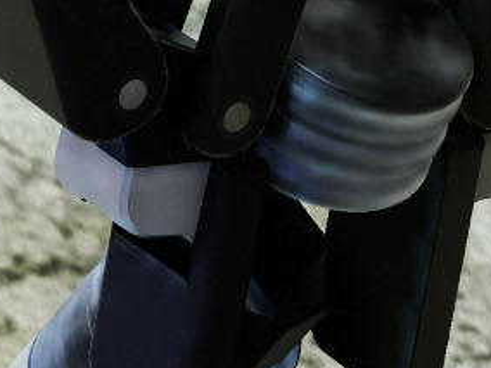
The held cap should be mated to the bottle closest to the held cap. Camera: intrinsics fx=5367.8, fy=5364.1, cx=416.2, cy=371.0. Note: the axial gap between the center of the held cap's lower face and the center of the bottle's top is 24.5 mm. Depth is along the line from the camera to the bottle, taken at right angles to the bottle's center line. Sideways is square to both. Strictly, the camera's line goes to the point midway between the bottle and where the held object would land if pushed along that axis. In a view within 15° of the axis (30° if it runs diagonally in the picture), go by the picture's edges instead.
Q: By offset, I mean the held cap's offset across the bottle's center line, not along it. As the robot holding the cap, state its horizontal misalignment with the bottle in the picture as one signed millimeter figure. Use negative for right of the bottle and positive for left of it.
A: +4.3 mm

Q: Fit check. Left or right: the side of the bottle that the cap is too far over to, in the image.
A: Left

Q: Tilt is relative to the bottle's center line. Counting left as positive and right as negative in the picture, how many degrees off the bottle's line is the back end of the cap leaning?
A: 14°

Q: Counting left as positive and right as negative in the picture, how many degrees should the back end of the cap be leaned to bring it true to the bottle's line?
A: -14°

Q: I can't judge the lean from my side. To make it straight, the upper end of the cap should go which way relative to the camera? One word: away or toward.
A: toward

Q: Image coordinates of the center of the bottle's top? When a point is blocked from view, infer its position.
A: (257, 250)

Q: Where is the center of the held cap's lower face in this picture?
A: (316, 134)

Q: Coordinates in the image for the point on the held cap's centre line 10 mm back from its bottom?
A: (343, 76)

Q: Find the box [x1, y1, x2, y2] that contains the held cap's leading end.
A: [206, 56, 425, 214]

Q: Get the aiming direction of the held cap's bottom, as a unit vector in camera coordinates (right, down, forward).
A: [-0.35, 0.71, 0.61]

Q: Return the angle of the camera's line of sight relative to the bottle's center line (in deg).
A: 44°

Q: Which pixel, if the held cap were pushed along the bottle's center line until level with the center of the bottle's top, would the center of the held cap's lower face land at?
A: (228, 234)

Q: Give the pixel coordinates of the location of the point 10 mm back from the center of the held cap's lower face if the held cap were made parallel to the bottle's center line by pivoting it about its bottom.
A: (353, 92)
